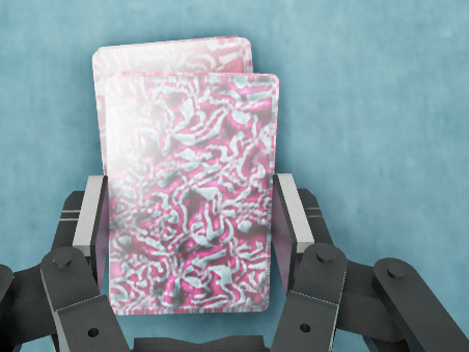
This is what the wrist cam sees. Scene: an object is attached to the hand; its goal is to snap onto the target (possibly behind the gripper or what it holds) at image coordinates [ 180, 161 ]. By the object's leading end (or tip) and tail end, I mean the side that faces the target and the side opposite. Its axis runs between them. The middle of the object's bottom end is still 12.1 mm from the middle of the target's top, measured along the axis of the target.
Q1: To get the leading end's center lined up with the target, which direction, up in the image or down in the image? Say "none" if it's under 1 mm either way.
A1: up
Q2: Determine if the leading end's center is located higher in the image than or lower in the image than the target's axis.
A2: lower
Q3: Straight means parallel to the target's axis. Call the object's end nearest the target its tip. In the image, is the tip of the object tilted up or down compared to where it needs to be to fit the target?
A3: up
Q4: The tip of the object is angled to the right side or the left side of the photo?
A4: It is angled to the left side.
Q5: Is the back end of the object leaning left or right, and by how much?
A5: Right, 6°
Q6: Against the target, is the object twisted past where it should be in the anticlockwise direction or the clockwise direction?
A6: clockwise
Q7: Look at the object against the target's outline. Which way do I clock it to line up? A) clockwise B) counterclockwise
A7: B
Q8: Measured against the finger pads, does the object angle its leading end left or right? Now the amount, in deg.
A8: Hard to tell from this view: somewhere between 15° left and 15° right. I'd look again from closer, or from another side.
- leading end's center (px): (191, 194)
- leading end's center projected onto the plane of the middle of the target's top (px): (193, 185)
